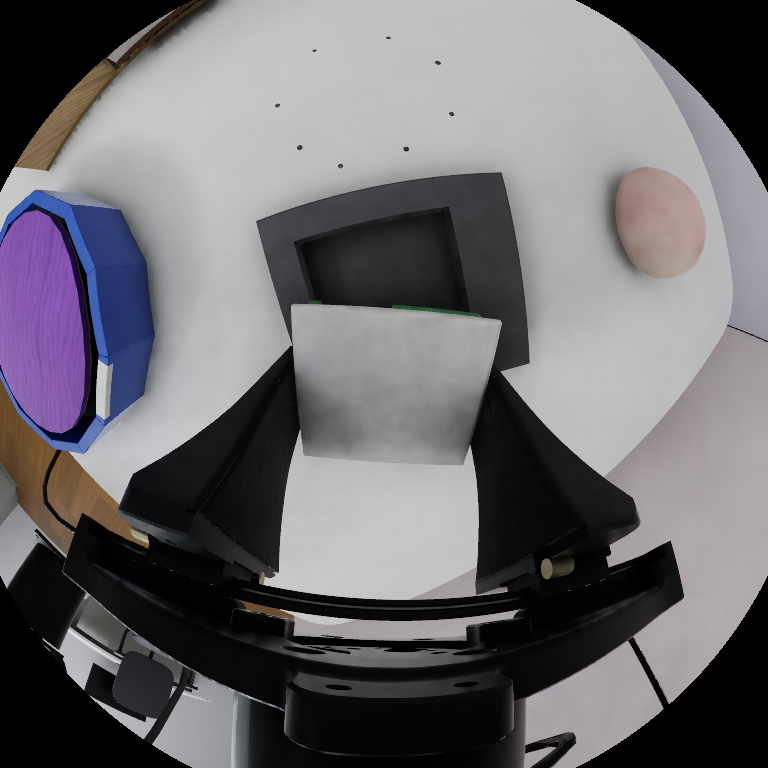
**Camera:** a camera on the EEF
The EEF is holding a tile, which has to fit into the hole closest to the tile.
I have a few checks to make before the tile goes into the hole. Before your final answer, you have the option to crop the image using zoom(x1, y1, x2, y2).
zoom(160, 110, 620, 570)
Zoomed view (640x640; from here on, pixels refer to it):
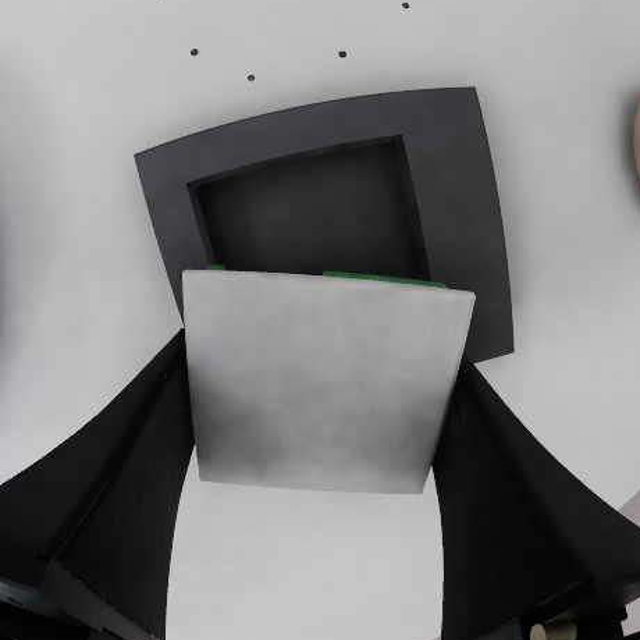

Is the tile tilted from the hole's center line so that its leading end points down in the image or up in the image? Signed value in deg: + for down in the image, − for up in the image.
-6.7

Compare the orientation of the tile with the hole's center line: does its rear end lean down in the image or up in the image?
down

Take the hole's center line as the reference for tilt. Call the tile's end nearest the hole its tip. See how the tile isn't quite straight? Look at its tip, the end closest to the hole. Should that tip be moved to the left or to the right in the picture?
Left

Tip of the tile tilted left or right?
Right

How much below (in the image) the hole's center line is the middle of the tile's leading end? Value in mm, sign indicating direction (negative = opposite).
+30

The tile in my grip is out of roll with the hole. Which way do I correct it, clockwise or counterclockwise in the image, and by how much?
Counterclockwise, by 17.1°.

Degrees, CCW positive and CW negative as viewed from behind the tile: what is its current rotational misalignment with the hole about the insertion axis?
-17.1°
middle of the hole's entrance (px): x=316, y=237
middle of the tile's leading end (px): x=320, y=356
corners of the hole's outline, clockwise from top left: x=185, y=183, x=402, y=134, x=433, y=297, x=233, y=347
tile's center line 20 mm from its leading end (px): x=320, y=396
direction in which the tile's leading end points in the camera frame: [0.02, -0.49, 0.87]
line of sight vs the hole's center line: 6.5 degrees

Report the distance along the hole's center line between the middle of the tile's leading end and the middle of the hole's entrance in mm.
Unclear when looking along the axis: about 6 to 18 mm. A side view would help.
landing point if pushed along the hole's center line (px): x=317, y=346
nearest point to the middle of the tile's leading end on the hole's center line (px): x=319, y=239
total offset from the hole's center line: 30 mm
